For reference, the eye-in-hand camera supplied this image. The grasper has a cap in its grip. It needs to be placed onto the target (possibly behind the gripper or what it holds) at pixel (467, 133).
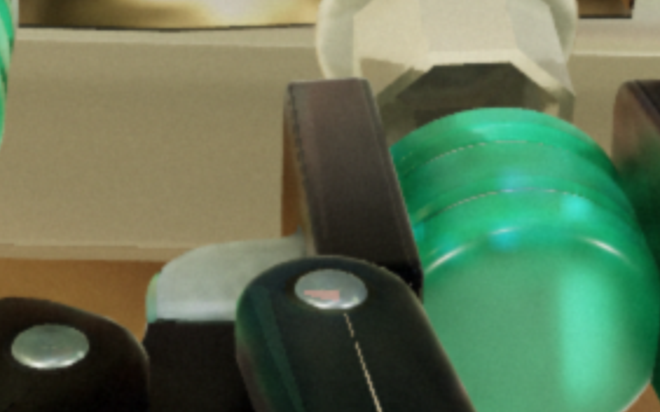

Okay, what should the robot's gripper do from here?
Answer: Swing the cap's rear end 2.1° left and 5.3° to the far side, pivoting on its leading end. Move the cap 3.5 mm to the near side. Then guide it straight on.
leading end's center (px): (484, 222)
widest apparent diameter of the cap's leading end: 286 px
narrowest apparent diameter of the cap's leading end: 227 px
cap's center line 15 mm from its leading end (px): (515, 332)
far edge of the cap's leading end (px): (508, 330)
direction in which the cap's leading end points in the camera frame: [-0.05, -0.47, 0.88]
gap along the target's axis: 8.2 mm
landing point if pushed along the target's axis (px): (471, 163)
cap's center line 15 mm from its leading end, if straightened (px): (511, 345)
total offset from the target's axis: 3.6 mm
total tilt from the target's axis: 5.7°
